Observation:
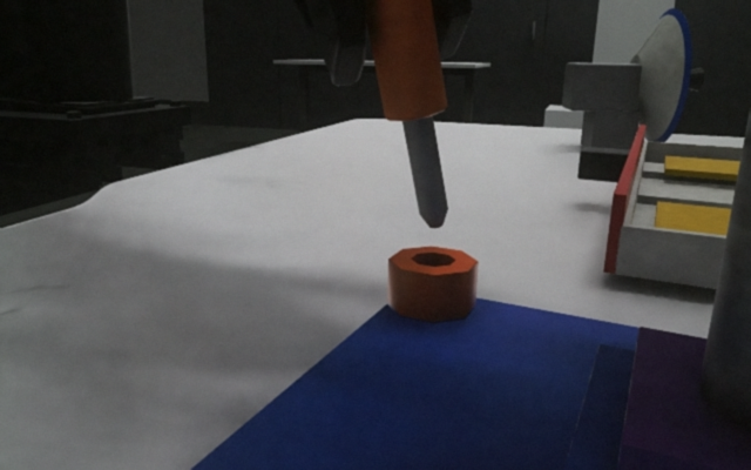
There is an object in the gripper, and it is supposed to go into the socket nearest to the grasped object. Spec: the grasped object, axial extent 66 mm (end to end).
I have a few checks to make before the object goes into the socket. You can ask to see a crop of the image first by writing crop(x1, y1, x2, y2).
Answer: crop(330, 100, 530, 300)
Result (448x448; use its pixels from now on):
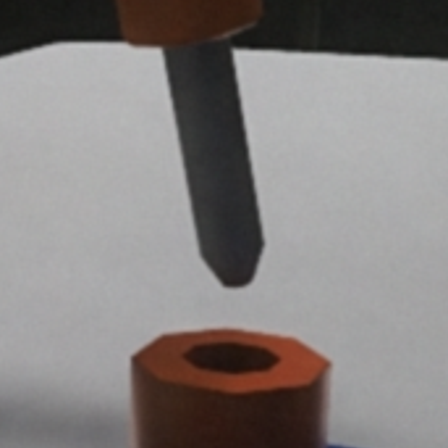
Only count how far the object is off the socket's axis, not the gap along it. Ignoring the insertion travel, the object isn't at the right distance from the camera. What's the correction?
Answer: Bring it closer to the camera.
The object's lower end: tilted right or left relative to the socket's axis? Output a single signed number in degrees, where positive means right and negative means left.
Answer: 11.7
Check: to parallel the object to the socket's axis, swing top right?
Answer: yes
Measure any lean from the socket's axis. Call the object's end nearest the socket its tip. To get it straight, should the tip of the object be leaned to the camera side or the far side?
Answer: Lean it 5.8° to the camera side.
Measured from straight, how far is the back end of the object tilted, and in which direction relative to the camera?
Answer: 5.8°, toward the camera
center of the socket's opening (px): (231, 357)
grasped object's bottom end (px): (238, 283)
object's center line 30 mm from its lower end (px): (189, 7)
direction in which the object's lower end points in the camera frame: [0.20, 0.92, 0.35]
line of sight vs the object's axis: 69.1 degrees
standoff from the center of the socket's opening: 7 mm
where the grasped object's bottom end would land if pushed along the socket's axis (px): (235, 349)
